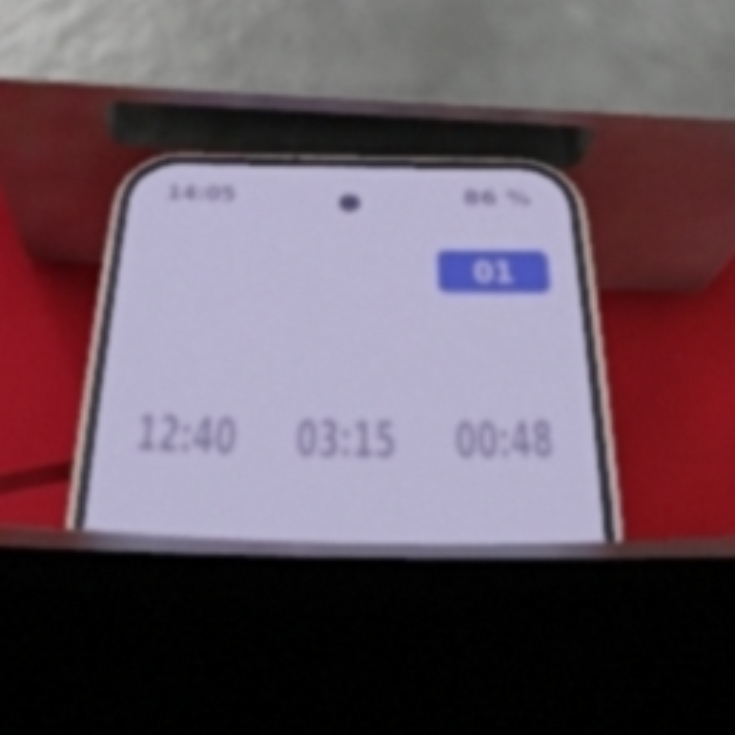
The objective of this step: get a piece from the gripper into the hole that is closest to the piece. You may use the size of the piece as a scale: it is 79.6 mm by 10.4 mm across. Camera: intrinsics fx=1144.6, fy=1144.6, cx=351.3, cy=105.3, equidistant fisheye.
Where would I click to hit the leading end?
(349, 169)

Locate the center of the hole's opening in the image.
(350, 136)

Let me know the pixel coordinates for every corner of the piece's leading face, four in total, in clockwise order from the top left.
(150, 149), (549, 155), (541, 188), (157, 182)

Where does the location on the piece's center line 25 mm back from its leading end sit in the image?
(347, 293)

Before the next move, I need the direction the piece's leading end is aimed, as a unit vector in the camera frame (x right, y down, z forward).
[0.01, -0.76, 0.64]

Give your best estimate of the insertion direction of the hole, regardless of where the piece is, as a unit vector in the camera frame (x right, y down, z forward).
[0.01, -0.85, 0.52]

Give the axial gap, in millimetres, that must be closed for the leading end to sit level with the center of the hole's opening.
5 mm

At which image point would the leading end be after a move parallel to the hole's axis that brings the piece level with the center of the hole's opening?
(350, 146)

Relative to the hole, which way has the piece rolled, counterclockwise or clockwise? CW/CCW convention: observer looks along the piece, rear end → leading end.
Counterclockwise

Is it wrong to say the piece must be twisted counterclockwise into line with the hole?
Yes

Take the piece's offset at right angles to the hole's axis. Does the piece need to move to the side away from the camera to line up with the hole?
No

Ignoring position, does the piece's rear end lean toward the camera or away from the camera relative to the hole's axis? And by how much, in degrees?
9° toward

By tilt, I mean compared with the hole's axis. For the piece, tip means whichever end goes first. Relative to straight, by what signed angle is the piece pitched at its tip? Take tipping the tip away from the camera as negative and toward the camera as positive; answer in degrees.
-9°
